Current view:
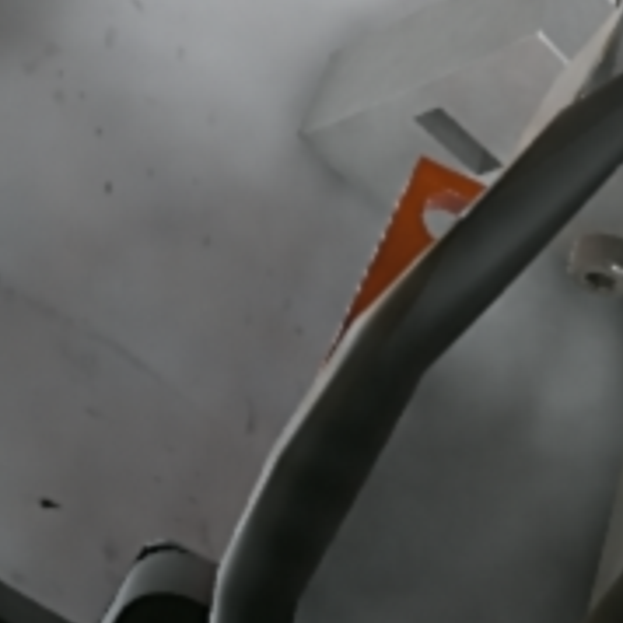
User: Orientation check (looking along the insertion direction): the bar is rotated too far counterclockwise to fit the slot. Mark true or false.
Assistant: True
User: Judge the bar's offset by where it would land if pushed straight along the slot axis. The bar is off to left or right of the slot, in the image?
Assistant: Right
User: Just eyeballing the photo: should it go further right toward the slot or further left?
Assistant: It should go further left.
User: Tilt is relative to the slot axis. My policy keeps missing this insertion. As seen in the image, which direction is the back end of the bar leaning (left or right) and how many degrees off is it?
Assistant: Left, 6.6 degrees
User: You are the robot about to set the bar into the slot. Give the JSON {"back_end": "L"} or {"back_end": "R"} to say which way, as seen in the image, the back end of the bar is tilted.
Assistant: {"back_end": "L"}
